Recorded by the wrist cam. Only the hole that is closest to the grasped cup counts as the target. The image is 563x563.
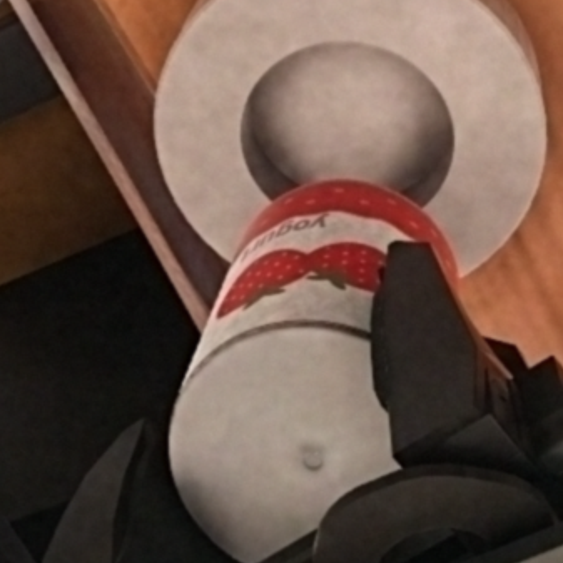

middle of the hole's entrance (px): [346, 140]
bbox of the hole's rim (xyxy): [240, 41, 453, 232]
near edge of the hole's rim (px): [361, 42]
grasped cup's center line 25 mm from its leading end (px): [334, 346]
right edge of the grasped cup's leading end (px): [457, 302]
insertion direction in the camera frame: [0.13, -0.40, 0.91]
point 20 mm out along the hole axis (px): [338, 186]
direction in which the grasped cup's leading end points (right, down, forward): [0.13, -0.28, 0.95]
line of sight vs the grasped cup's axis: 26°
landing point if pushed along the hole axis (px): [357, 202]

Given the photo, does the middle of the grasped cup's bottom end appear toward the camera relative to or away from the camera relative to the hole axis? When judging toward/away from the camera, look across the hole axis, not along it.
away

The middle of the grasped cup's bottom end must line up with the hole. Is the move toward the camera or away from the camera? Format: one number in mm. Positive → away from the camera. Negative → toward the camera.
-14.5

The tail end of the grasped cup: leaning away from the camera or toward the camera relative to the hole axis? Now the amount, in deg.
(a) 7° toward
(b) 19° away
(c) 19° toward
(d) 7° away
a
